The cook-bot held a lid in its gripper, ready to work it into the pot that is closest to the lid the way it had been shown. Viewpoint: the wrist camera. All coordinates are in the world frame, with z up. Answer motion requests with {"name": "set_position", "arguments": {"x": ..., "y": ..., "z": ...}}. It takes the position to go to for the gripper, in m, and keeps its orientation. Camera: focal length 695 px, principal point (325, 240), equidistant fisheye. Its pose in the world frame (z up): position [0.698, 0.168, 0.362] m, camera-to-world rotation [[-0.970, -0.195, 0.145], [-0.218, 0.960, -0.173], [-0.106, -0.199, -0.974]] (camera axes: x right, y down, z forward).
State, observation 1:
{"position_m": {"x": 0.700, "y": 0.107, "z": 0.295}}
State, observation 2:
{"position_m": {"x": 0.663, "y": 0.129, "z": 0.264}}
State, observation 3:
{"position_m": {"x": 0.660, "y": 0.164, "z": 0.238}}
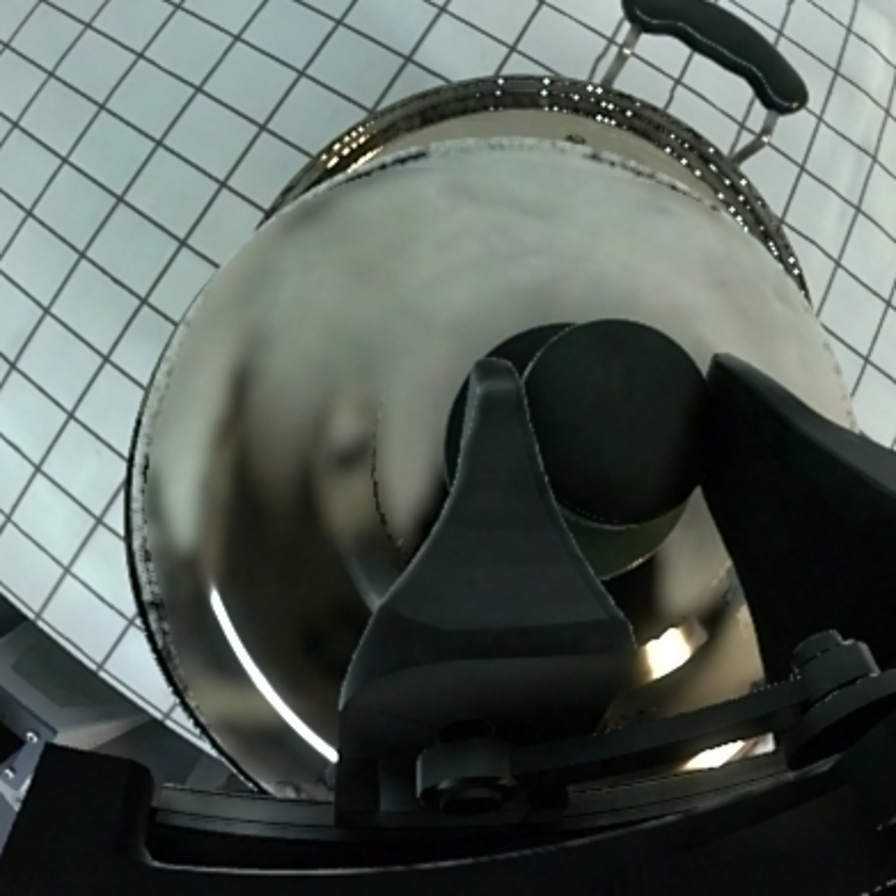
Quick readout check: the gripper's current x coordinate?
0.660 m

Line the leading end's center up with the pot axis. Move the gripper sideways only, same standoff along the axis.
{"name": "set_position", "arguments": {"x": 0.651, "y": 0.135, "z": 0.238}}
